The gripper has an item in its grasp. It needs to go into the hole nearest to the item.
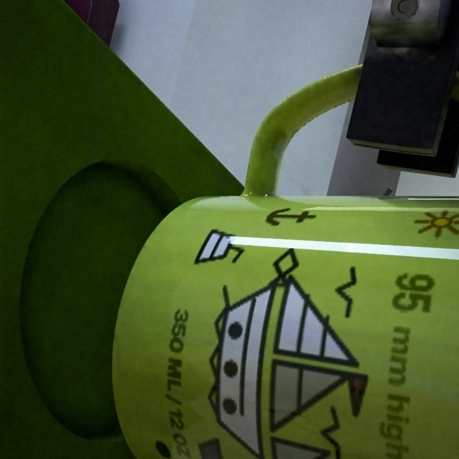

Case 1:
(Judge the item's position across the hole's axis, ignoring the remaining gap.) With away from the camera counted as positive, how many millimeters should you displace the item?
-9 mm
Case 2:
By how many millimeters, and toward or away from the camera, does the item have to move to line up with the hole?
9 mm toward the camera.
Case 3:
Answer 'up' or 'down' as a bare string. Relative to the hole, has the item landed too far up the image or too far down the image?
down
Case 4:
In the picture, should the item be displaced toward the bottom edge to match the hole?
No
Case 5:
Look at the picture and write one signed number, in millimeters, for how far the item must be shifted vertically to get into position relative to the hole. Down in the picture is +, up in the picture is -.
-10 mm
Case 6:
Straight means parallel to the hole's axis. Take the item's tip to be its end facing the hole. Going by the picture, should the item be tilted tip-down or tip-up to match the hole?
tip-down
